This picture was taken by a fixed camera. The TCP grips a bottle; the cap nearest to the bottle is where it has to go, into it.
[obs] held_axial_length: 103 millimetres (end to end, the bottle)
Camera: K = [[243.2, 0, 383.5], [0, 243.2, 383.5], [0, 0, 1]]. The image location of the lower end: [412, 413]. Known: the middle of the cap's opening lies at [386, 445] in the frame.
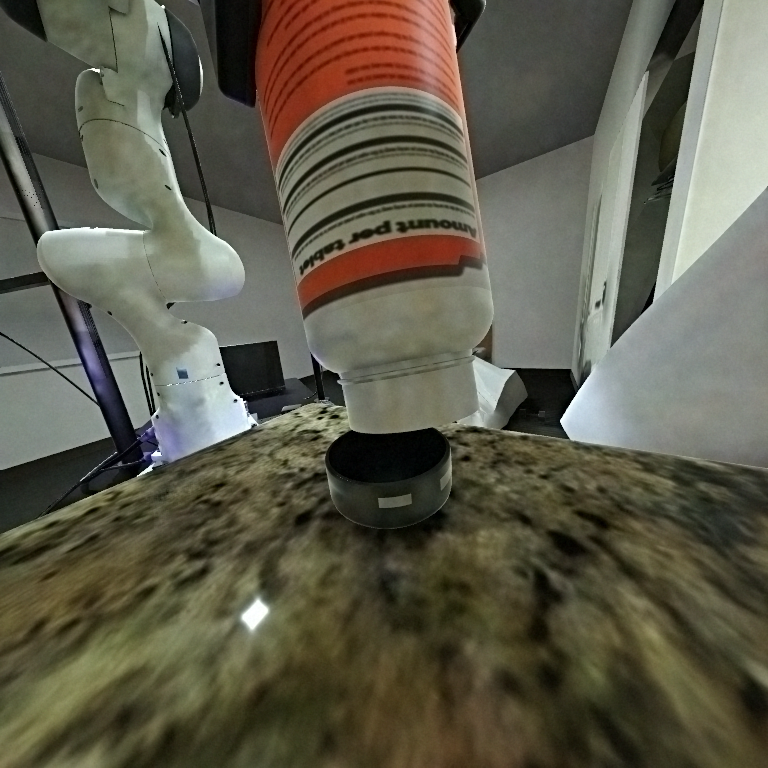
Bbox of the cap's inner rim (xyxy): [329, 421, 446, 482]
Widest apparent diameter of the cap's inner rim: 118 px
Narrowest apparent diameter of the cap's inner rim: 61 px
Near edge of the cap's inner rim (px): [386, 483]
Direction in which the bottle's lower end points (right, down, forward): [0.18, 0.98, 0.06]
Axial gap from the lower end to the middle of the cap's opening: 12.0 mm
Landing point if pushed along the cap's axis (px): [415, 450]
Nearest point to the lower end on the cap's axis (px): [383, 410]
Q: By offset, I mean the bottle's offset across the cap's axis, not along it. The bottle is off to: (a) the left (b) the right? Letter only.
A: b
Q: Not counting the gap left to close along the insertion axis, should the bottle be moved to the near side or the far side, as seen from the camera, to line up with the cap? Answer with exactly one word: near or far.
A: far
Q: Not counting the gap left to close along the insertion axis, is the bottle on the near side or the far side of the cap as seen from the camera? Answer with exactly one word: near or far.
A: near
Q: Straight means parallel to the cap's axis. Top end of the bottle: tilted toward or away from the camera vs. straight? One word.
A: away
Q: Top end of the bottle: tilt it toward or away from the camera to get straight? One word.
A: toward
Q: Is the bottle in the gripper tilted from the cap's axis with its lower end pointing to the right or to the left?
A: Right
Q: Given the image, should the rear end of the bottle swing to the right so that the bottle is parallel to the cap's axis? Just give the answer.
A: Yes
